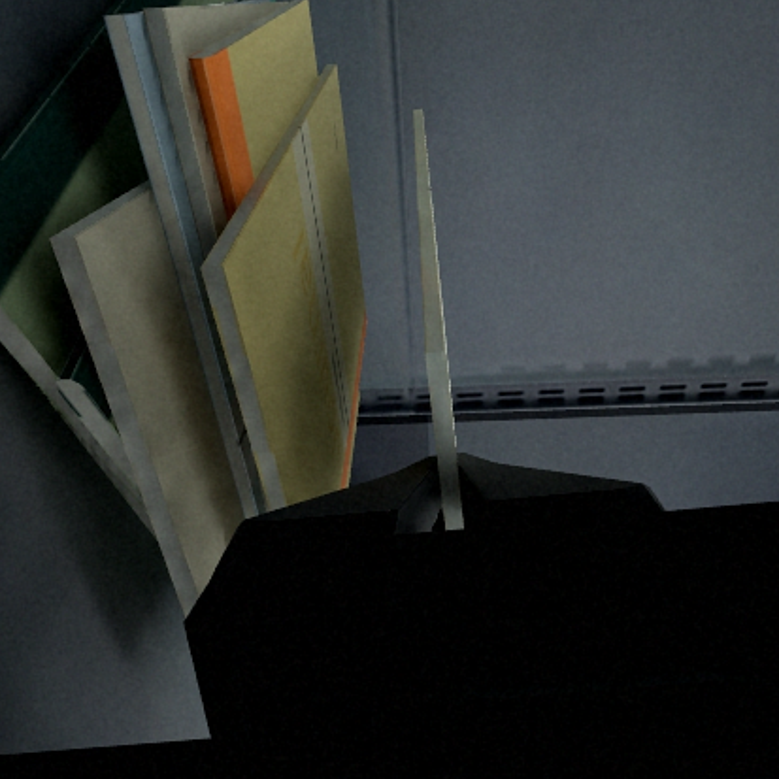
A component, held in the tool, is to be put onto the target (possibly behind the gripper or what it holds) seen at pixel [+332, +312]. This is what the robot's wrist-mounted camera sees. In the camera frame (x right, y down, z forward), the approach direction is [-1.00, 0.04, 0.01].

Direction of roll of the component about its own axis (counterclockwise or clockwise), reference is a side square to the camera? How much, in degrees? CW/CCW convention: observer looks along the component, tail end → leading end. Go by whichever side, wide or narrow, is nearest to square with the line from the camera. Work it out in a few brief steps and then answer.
Across its leading end, its midline runs from [416, 185] to [446, 470]
Square to the camera, that would run from [418, 181] to [450, 519]
So it's rolled about 35° counterclockwise
=> 35 degrees counterclockwise
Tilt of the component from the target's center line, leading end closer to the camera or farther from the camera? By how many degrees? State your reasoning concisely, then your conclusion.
If it were straight, the component would be seen about 90° from end-on
It's seen about 89° from end-on
Its tail end leans 90 - 89 = 1° closer to the camera, so its leading end points farther from the camera
=> 1 degree farther
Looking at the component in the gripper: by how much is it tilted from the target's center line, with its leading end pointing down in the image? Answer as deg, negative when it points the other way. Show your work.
Leading end at [434, 352]
10 mm back along its center line: [467, 349]
If it were straight, that would be at [467, 351]
The difference has a component of 1.9 px up in the image
At about 3.31 px/mm, that's 1.9 / 3.31 = 0.6 mm
Its tail end leans asin(0.6 / 10) = 3° that way, so its leading end points down in the image
=> 3
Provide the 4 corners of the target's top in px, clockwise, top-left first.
[337, 62], [367, 327], [326, 653], [224, 264]
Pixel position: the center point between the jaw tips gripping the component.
[449, 481]
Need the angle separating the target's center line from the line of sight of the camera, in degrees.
81
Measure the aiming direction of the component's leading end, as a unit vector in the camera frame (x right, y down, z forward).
[-1.00, 0.09, 0.03]
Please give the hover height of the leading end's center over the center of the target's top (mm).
28.6
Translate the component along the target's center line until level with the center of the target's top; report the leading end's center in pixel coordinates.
[340, 355]
